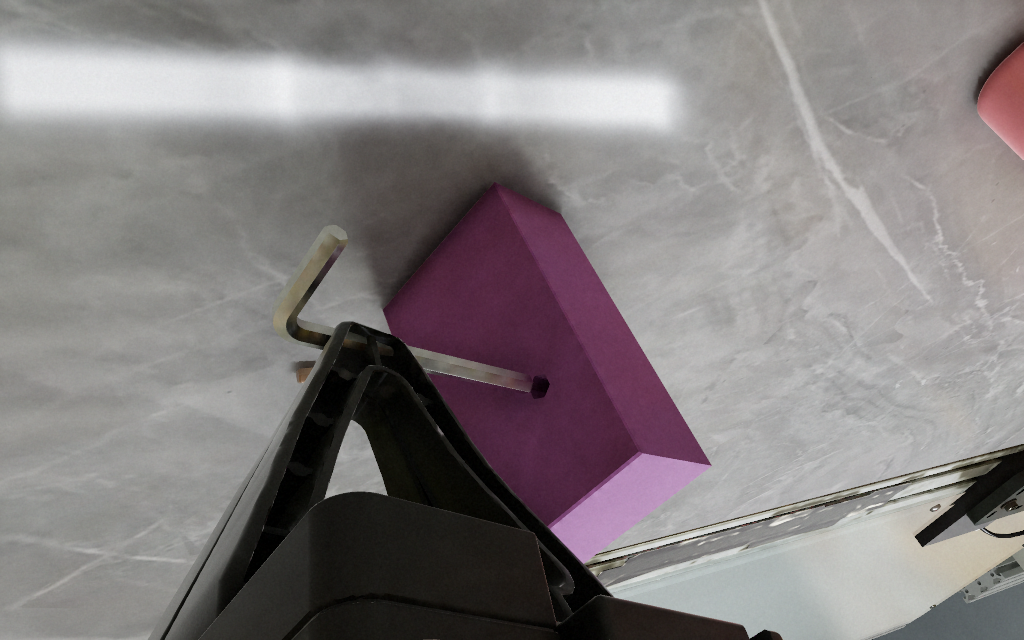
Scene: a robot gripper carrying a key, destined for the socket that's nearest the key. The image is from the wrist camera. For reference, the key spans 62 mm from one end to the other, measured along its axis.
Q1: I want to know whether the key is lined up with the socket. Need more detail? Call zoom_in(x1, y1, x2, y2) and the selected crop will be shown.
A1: zoom_in(430, 280, 600, 450)
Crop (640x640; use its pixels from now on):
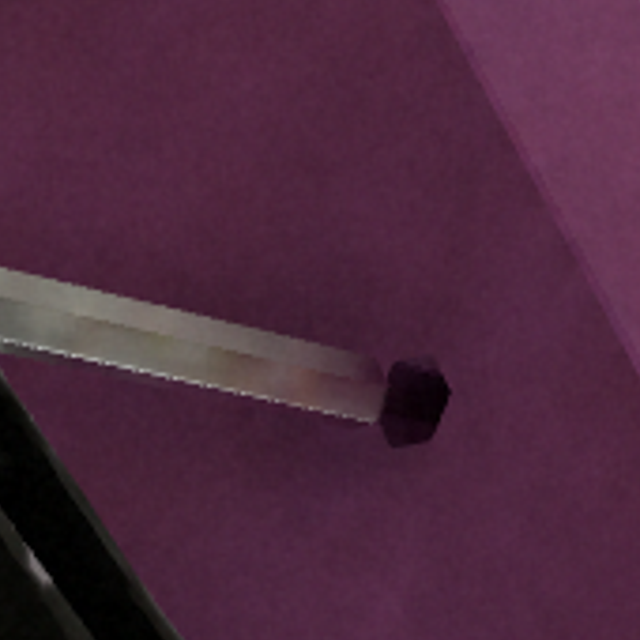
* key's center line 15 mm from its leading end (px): [172, 347]
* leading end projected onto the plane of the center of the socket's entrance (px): [408, 404]
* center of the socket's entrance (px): [411, 401]

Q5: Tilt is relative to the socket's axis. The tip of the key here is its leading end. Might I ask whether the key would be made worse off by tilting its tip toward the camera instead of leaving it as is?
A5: Yes
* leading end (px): [368, 395]
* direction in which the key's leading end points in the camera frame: [0.74, 0.23, 0.63]
